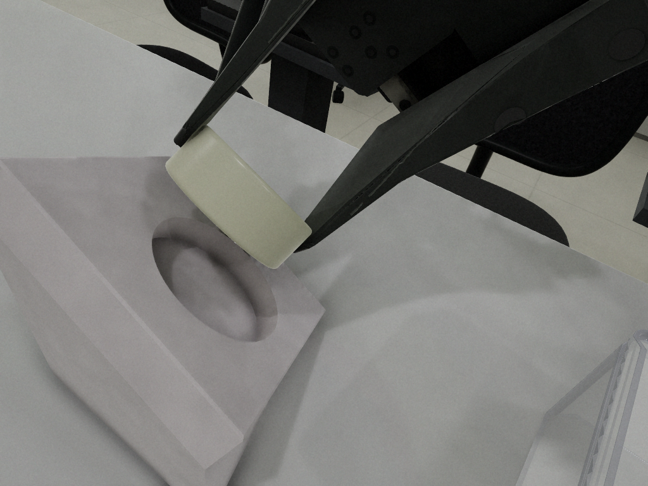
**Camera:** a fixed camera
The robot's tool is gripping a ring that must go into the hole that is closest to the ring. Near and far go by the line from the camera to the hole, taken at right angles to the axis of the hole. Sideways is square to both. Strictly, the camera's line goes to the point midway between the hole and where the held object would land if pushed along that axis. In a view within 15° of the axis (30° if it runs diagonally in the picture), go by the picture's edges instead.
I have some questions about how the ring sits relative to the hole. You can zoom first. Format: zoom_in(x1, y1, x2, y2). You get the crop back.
zoom_in(0, 130, 340, 470)
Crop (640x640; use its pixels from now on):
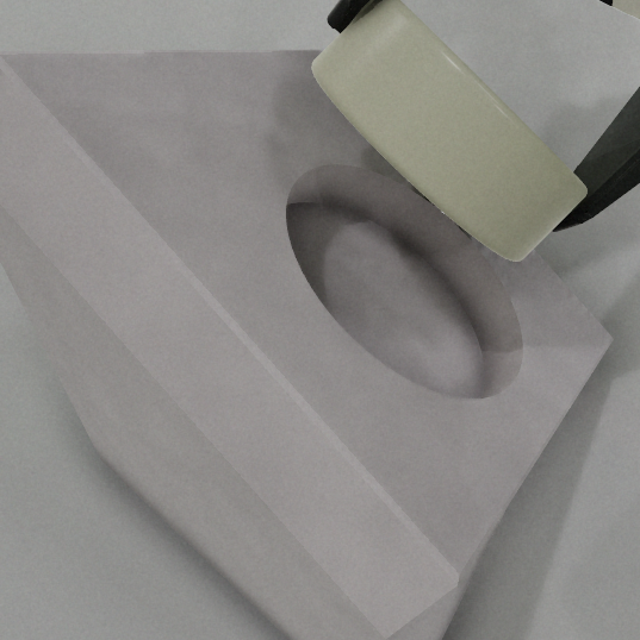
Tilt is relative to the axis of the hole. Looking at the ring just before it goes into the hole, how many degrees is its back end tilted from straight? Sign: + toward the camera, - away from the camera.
-18°
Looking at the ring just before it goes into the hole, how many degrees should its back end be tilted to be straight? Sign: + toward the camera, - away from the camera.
+18°
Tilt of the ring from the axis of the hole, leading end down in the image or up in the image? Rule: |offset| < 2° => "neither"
neither
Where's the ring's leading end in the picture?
(418, 167)
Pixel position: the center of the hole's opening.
(416, 274)
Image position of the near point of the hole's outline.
(357, 342)
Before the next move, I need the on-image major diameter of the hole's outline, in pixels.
296 px
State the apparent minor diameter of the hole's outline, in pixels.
152 px
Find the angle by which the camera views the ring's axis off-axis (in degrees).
84°
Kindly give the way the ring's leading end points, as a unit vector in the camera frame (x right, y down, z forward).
[-0.71, 0.71, -0.01]
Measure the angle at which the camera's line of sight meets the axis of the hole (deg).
60°
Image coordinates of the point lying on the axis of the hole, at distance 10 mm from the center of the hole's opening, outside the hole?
(453, 239)
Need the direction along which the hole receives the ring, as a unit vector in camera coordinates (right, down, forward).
[-0.72, 0.63, 0.30]
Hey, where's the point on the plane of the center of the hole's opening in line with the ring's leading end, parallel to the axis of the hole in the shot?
(366, 219)
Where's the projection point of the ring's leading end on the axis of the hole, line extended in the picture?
(469, 224)
